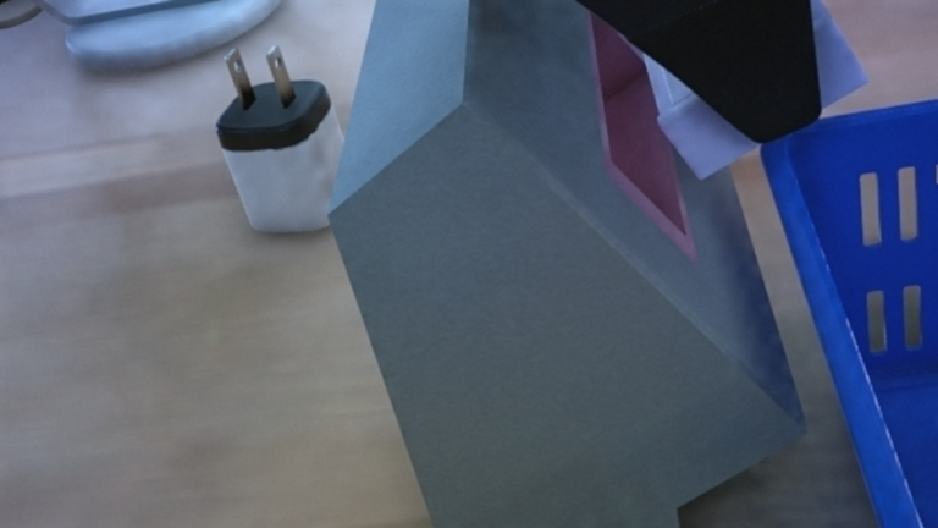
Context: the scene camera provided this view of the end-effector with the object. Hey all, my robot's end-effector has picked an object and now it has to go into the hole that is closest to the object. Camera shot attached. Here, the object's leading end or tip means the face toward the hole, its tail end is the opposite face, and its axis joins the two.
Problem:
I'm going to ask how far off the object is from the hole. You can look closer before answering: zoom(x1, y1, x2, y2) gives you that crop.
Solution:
zoom(510, 0, 930, 420)
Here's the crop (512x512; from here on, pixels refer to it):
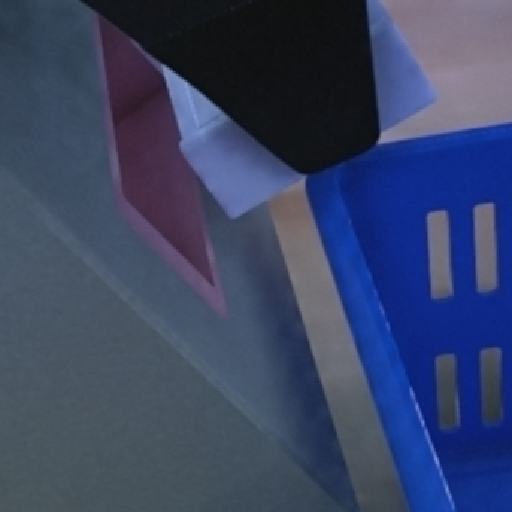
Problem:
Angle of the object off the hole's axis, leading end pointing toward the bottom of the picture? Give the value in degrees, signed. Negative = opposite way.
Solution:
-6
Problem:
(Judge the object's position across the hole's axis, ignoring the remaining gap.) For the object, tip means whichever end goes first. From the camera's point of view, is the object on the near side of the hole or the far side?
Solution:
The far side.
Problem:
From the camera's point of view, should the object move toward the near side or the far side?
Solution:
Toward the near side.
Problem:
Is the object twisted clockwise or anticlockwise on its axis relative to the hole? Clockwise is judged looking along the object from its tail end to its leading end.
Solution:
anticlockwise
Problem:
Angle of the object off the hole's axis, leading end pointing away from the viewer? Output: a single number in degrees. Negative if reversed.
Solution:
-4
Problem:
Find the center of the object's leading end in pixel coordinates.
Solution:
(179, 93)
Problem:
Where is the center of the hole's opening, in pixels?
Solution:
(149, 131)
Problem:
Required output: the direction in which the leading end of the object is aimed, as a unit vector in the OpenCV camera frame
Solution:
[-0.80, 0.48, 0.35]
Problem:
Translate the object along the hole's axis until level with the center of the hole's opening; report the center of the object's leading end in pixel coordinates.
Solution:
(159, 108)
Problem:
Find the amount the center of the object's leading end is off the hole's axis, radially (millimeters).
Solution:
14.7 mm
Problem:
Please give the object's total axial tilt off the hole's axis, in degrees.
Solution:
7°
